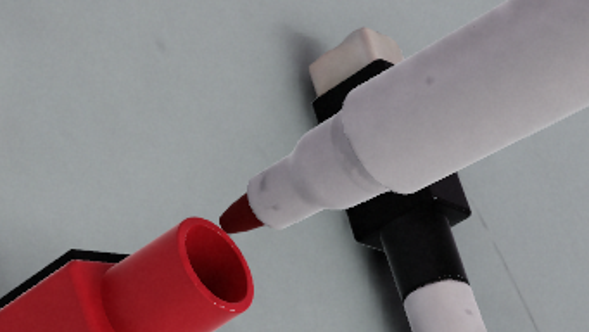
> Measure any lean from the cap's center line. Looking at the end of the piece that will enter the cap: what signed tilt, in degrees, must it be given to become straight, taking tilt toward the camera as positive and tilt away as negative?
8.1°
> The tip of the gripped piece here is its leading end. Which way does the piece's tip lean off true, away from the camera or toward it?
Away
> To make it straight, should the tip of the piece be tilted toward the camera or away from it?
The tip should be tilted 8.1° toward the camera.
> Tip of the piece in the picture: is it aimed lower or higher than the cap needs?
higher
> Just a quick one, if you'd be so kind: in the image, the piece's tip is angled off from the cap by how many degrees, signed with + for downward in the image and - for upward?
-4.3°
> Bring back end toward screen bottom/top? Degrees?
Toward screen top, 4.3°
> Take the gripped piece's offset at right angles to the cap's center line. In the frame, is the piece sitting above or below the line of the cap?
Above
